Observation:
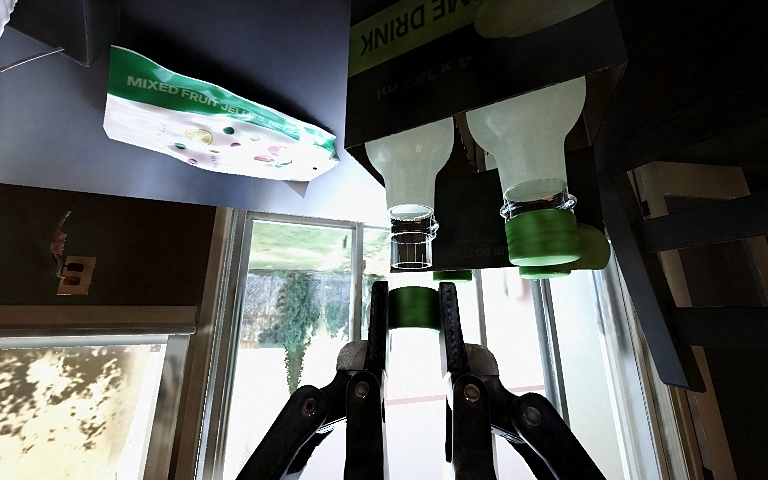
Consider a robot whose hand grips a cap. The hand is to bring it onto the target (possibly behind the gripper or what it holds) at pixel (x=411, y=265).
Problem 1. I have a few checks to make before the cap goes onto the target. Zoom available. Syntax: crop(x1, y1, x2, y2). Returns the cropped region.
crop(360, 210, 490, 340)
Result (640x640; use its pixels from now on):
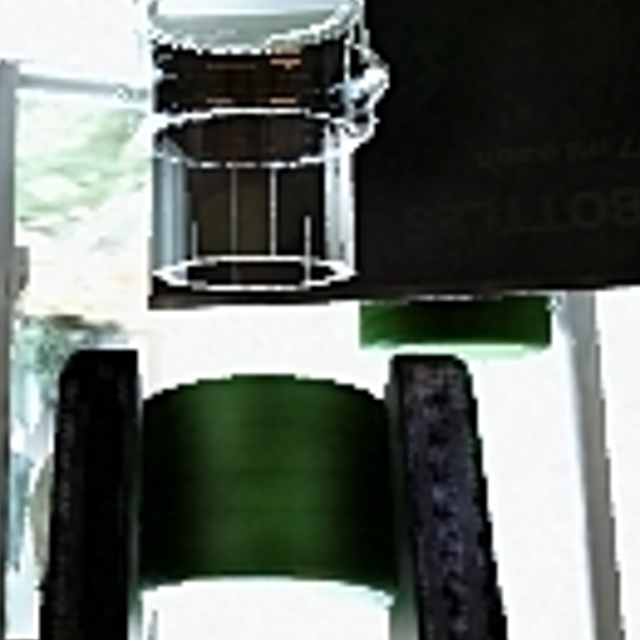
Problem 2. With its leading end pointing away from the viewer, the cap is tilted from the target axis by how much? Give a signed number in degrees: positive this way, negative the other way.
13
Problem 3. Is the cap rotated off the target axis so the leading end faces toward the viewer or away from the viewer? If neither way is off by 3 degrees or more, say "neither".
away
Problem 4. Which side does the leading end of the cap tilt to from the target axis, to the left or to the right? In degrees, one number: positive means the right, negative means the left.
0
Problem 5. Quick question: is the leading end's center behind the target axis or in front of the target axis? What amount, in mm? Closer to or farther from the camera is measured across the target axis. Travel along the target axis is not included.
Hard to tell from this view: probably between 8.0 mm in front and 5.0 mm behind. I'd look again from closer, or from another side.
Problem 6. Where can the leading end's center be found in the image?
[263, 413]
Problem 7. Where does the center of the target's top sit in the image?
[254, 274]
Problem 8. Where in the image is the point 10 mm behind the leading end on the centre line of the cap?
[265, 517]
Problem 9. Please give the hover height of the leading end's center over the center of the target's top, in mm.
13.6
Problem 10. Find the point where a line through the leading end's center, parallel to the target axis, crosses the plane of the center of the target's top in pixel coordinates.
[259, 274]
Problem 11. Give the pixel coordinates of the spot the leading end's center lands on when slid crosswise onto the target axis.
[257, 413]
